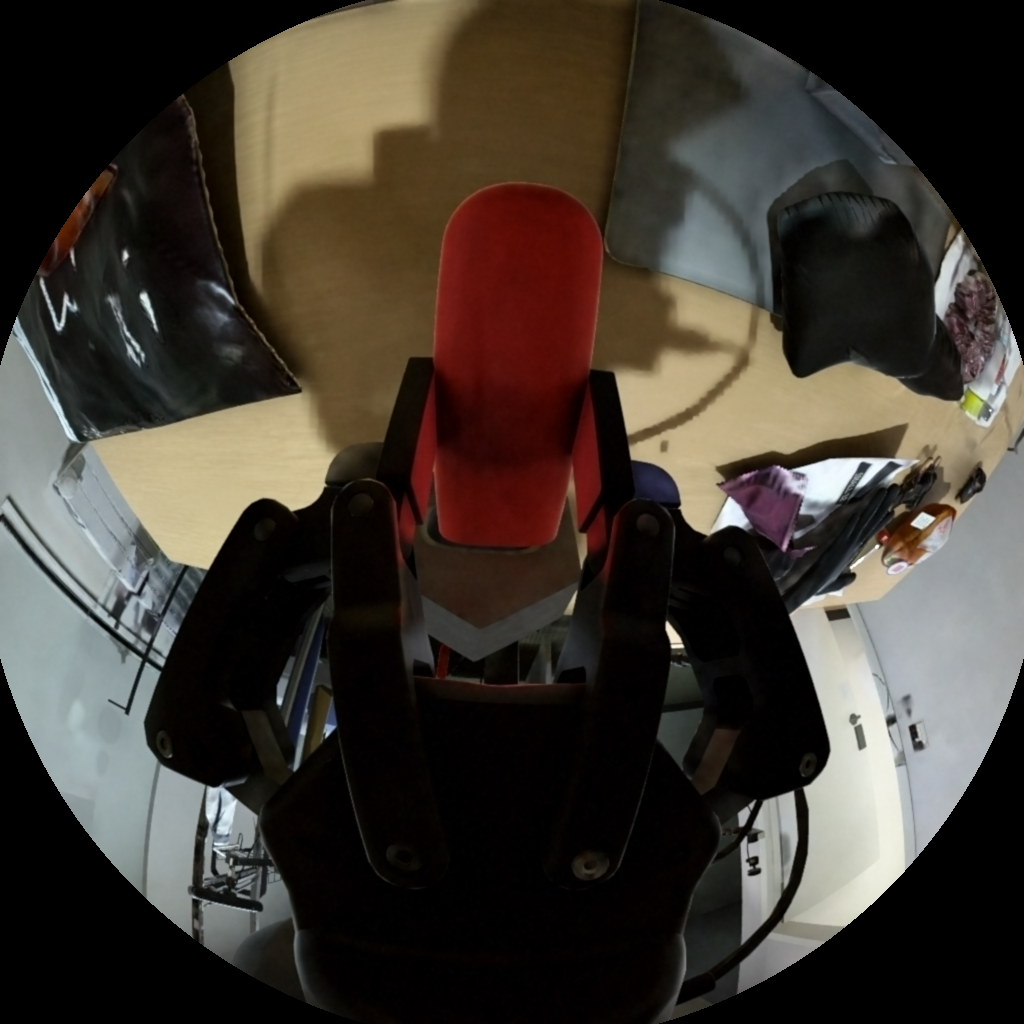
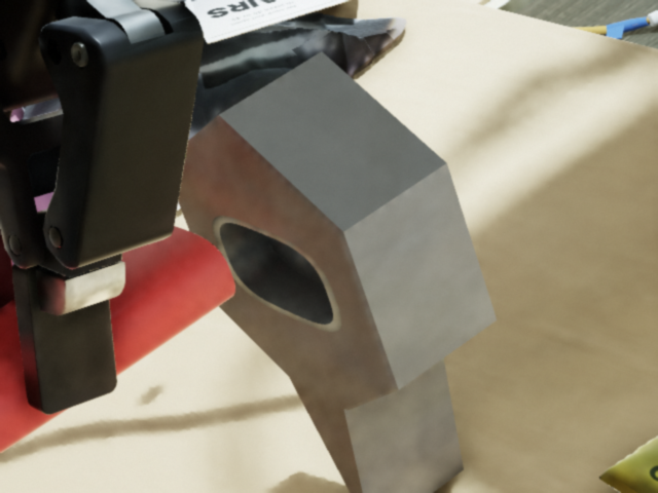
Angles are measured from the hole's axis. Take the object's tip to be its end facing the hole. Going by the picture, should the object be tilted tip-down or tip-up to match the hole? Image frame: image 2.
tip-down
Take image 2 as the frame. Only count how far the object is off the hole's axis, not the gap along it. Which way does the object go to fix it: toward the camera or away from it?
Away from the camera, 4.9 mm.
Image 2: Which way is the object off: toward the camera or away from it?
Toward the camera, 4.9 mm.
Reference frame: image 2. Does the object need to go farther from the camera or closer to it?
Farther from the camera, by 4.9 mm.
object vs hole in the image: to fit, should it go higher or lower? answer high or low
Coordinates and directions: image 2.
low
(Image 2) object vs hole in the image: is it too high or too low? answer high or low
high
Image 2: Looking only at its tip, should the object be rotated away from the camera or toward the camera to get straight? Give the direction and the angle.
Toward the camera, 4°
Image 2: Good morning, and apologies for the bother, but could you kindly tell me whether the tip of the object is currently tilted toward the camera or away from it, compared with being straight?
Away
